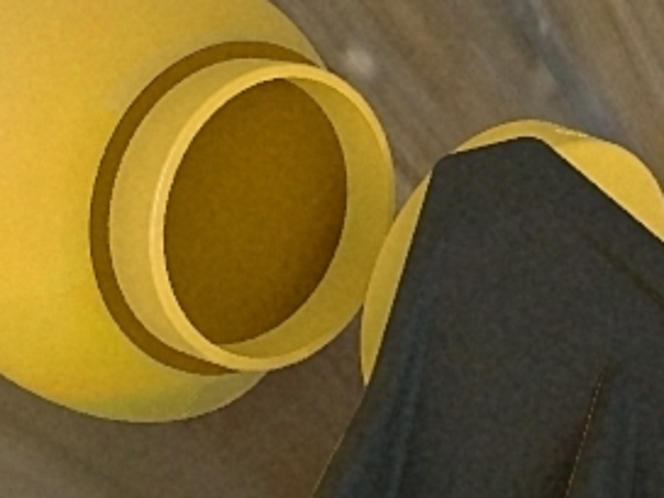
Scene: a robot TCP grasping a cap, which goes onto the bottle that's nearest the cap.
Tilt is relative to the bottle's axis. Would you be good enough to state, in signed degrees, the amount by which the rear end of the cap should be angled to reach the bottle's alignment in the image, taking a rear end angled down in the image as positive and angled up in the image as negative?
-9°

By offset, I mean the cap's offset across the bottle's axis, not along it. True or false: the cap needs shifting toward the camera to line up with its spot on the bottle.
True

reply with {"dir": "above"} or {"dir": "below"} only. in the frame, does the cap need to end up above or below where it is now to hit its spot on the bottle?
{"dir": "above"}

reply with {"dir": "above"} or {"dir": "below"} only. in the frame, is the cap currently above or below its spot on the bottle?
{"dir": "below"}

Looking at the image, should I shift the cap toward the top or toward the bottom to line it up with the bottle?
Shift it toward the top of the image.
